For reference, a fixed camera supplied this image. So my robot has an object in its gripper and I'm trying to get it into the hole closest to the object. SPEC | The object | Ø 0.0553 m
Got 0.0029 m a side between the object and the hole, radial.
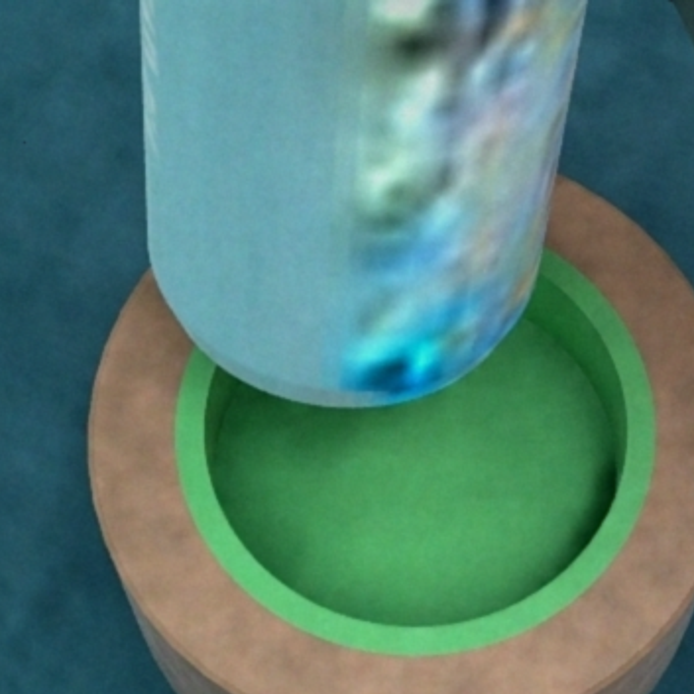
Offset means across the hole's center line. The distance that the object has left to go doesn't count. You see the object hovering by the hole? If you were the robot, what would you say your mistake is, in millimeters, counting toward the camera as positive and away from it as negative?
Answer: -20.6 mm
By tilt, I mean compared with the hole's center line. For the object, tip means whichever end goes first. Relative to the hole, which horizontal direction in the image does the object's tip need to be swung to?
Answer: Right
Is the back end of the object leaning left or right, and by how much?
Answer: Right, 5°
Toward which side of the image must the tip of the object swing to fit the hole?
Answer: Right
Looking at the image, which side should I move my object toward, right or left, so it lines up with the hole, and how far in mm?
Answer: Right, 9.9 mm
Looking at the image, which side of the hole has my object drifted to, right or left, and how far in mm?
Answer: Left, 9.9 mm
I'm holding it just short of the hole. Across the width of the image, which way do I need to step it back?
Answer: To the right.
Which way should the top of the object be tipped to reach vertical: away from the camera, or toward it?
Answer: toward
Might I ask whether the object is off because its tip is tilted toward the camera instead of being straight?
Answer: Yes
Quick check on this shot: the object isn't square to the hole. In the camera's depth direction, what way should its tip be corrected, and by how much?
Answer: Away from the camera, 15°
